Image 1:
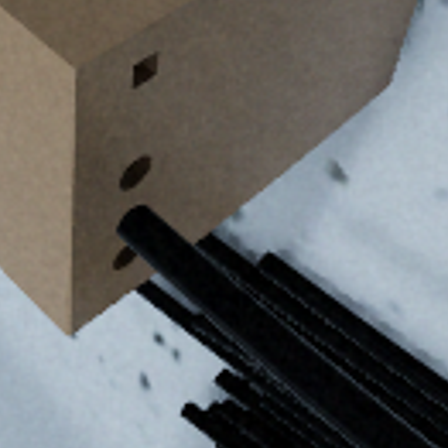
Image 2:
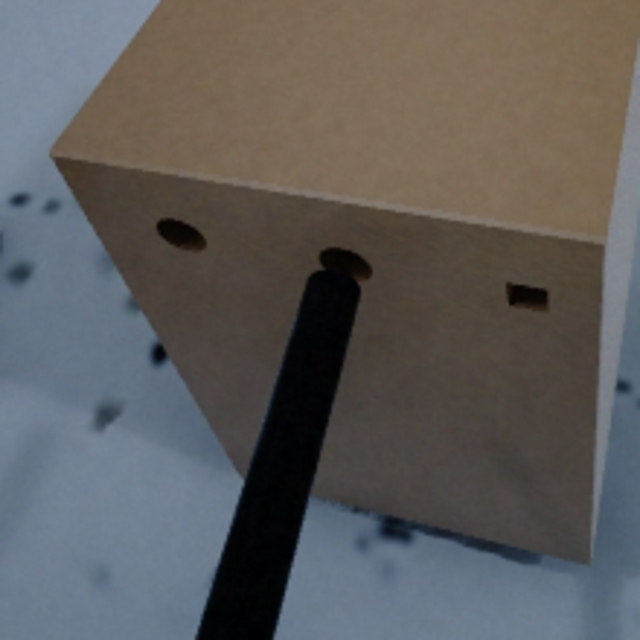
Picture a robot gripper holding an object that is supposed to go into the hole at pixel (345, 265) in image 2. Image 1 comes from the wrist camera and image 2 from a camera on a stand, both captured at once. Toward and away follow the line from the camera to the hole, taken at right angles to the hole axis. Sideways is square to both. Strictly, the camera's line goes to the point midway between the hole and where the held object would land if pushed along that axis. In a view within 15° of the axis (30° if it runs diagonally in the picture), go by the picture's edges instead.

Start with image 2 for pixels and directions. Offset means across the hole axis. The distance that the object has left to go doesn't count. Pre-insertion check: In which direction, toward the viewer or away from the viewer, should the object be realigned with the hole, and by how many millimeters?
Away from the viewer, 6.9 mm
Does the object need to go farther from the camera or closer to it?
Farther from the camera, by 6.9 mm.
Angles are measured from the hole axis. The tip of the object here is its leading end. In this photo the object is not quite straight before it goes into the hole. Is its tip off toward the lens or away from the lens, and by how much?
Away from the lens, 7°
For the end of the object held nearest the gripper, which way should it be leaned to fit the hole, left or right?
left
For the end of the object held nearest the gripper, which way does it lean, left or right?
right
